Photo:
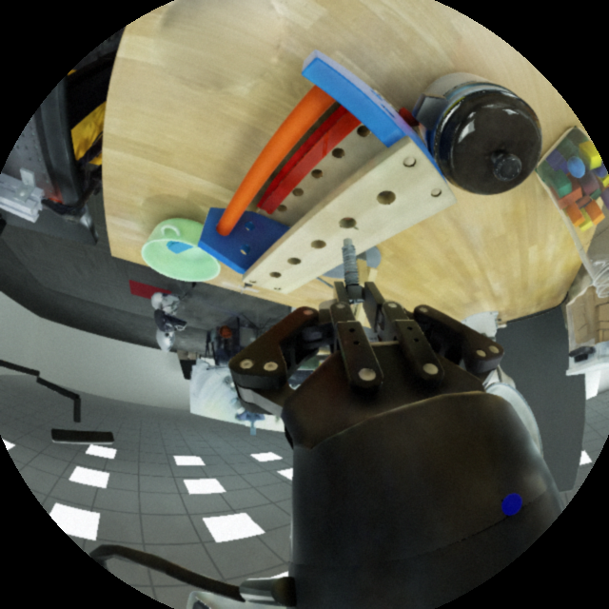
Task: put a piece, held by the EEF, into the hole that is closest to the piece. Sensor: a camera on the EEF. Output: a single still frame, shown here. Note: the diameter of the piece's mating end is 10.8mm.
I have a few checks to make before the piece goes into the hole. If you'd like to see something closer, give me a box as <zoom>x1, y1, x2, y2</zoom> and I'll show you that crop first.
<zoom>300, 200, 400, 300</zoom>
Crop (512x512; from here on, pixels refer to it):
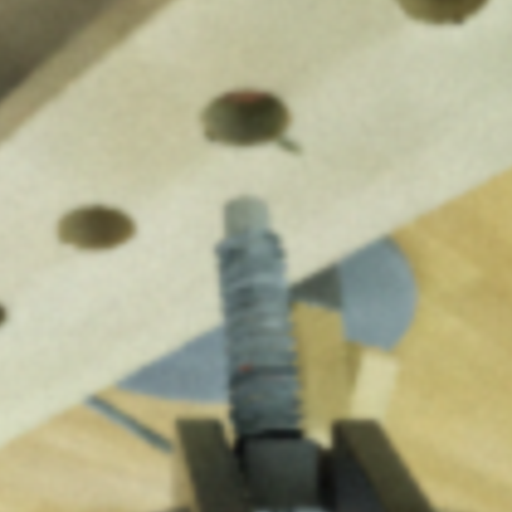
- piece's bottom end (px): (245, 204)
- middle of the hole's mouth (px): (245, 120)
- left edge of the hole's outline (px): (201, 123)
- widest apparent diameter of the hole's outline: 89 px
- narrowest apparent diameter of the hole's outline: 57 px
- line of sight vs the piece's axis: 63.2 degrees
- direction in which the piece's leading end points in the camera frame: [-0.03, -0.98, 0.20]
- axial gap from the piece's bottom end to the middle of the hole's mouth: 14.0 mm
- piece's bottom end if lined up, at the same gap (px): (252, 188)
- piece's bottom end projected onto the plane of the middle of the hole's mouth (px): (238, 136)
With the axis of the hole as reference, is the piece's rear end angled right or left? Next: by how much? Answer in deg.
right, 1.4 degrees
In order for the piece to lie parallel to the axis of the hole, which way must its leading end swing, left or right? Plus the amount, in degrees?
right, 1.4 degrees
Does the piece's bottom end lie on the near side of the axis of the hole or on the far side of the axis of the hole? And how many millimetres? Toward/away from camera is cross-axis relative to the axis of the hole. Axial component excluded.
far side, 4.1 mm
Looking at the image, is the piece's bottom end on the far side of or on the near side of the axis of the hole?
far side
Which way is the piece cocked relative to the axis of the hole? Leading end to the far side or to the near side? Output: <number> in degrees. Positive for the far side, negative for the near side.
-9.2
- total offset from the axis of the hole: 4.3 mm
